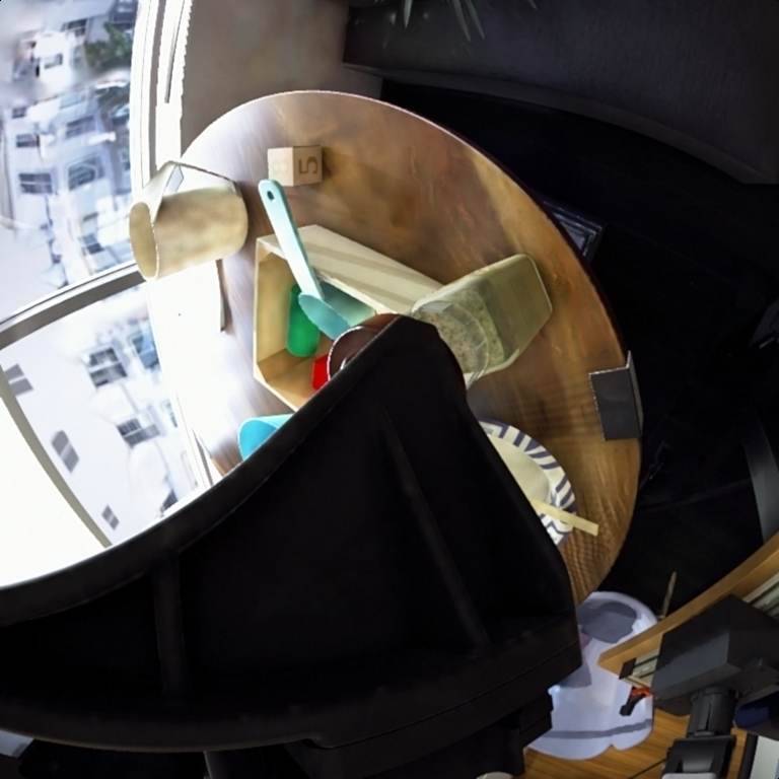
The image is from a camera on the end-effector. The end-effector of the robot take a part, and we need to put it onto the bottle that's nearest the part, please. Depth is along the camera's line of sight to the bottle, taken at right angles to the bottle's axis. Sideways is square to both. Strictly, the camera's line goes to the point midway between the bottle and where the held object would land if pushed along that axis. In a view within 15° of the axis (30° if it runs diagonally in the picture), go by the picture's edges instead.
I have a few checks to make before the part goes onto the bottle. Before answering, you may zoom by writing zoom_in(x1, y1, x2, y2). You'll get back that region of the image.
zoom_in(320, 200, 600, 480)
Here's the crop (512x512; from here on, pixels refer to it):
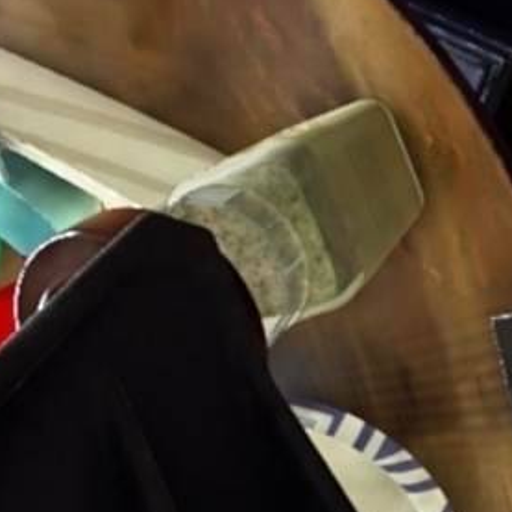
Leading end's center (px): (152, 328)
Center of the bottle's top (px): (209, 281)
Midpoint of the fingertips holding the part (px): (95, 303)
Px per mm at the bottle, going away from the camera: 3.6
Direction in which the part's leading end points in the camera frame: [0.58, -0.45, 0.68]
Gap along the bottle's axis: 33.8 mm
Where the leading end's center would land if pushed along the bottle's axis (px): (239, 260)
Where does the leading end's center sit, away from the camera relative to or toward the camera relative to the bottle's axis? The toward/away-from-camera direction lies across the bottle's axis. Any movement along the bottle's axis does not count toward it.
Toward
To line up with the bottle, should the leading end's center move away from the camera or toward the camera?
Away
